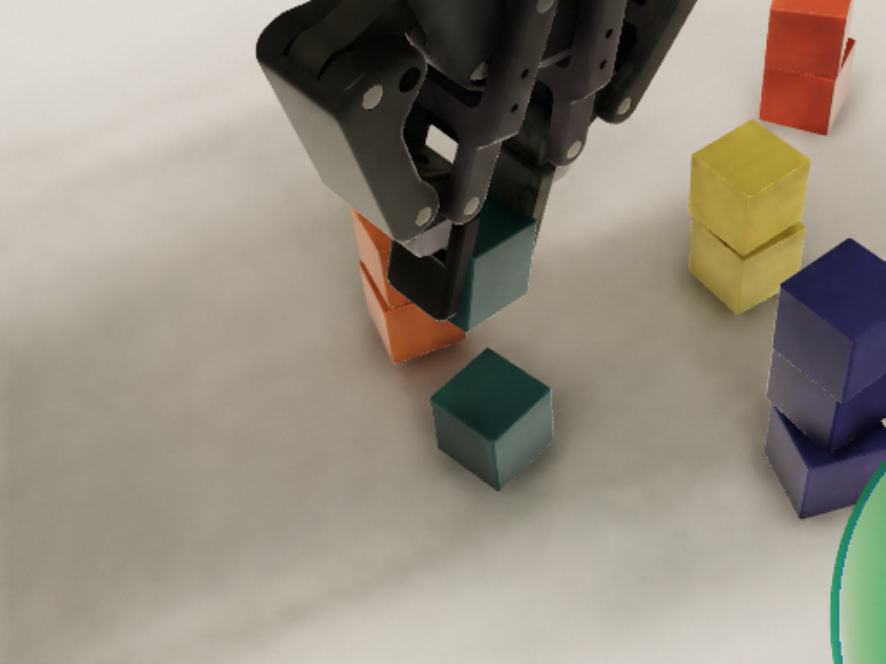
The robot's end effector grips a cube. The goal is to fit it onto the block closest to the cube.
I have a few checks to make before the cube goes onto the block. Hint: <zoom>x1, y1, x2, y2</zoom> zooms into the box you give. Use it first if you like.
<zoom>370, 240, 670, 540</zoom>
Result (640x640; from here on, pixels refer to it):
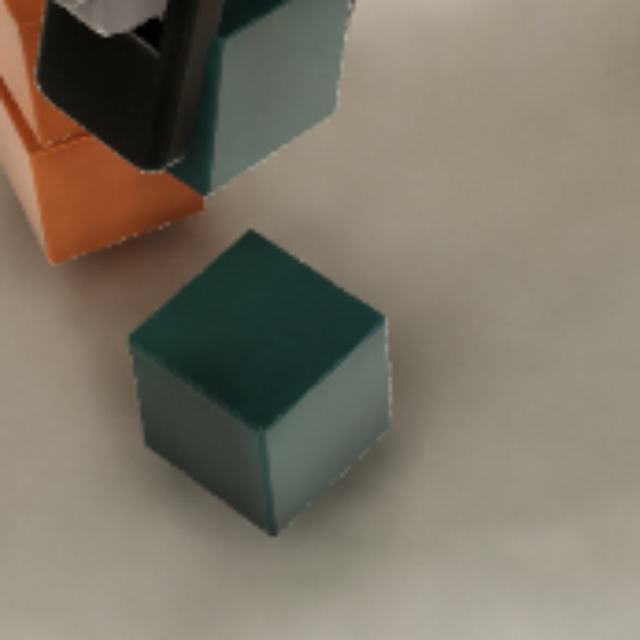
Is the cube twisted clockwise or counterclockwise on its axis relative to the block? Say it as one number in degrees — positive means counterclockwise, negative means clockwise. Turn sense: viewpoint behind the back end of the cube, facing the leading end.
0
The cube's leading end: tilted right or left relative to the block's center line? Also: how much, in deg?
Left, 9°
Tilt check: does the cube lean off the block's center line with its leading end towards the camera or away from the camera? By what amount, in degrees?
Towards, 8°
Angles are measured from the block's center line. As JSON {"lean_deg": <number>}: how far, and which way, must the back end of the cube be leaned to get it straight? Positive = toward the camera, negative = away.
{"lean_deg": 8}
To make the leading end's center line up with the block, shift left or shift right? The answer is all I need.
Right
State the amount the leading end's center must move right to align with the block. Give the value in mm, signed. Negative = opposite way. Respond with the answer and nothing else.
3.9
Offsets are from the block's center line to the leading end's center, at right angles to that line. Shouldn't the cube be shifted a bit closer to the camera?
Yes
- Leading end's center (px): (200, 110)
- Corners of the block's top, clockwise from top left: (122, 335), (250, 223), (390, 315), (261, 434)
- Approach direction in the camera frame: [0.10, 0.65, 0.75]
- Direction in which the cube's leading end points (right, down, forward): [-0.06, 0.75, 0.65]
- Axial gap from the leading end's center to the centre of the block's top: 34.2 mm
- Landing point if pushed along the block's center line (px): (221, 277)
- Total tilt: 12°
